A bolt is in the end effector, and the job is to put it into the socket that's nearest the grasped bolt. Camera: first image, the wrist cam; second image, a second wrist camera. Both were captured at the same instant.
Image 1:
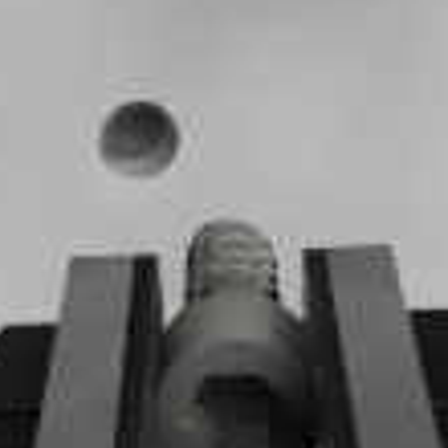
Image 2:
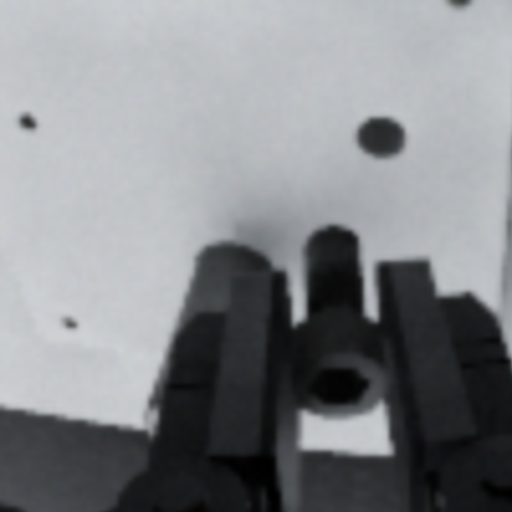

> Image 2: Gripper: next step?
Tilt the bolt's rear end 10° to the left and 8° further from the camera, pivoting on its leading end. Shift the bolt 4.5 mm to the right and 3.5 mm further from the camera. Then push it straight in.
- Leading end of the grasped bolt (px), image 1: (230, 259)
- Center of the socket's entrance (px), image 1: (139, 141)
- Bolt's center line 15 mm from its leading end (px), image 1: (234, 334)
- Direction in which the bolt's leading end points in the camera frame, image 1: [0.02, -0.24, 0.97]
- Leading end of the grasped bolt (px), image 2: (331, 245)
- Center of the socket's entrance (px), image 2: (381, 138)
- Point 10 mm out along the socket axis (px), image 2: (375, 175)
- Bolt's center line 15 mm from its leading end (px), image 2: (335, 315)
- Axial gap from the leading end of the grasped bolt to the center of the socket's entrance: 31.4 mm
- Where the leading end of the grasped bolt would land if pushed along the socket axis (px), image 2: (359, 118)
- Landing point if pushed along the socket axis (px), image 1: (174, 175)
